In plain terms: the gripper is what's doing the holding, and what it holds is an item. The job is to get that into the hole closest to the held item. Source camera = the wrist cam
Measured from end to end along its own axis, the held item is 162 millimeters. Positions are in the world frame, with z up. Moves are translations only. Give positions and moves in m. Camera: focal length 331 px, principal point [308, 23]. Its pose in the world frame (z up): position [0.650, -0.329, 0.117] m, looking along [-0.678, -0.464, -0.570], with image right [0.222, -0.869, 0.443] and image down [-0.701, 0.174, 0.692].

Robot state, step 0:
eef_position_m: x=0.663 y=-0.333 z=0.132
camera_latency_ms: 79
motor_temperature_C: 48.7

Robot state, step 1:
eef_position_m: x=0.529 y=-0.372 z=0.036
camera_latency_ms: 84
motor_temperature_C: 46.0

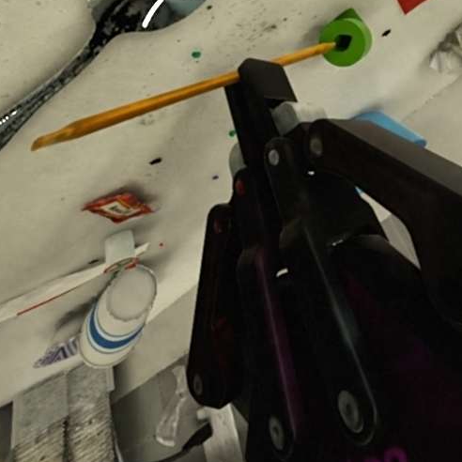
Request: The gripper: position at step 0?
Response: x=0.663 y=-0.333 z=0.132
